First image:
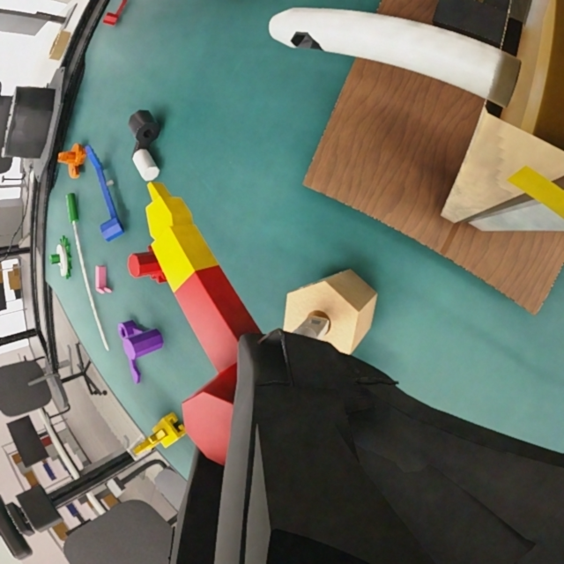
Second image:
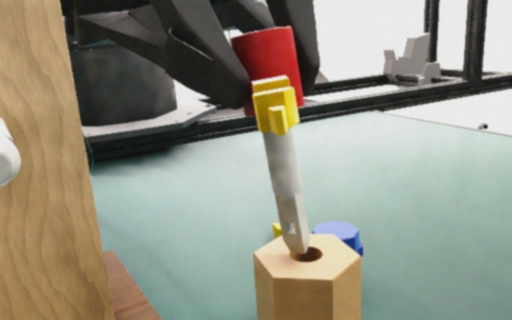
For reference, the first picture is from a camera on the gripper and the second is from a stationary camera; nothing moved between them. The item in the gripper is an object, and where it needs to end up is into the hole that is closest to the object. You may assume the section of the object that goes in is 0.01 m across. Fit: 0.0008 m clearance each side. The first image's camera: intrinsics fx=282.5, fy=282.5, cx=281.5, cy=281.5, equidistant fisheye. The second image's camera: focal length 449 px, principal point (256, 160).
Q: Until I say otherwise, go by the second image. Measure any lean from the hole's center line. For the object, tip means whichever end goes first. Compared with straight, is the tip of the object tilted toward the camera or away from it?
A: The tip is tilted 5° toward the camera.

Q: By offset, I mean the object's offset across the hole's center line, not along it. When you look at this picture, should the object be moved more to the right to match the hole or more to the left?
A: right

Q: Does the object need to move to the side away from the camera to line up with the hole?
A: Yes

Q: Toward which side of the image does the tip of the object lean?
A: Right

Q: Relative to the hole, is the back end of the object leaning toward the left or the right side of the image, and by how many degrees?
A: Toward the left side, 7 degrees

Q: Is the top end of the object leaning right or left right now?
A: Left
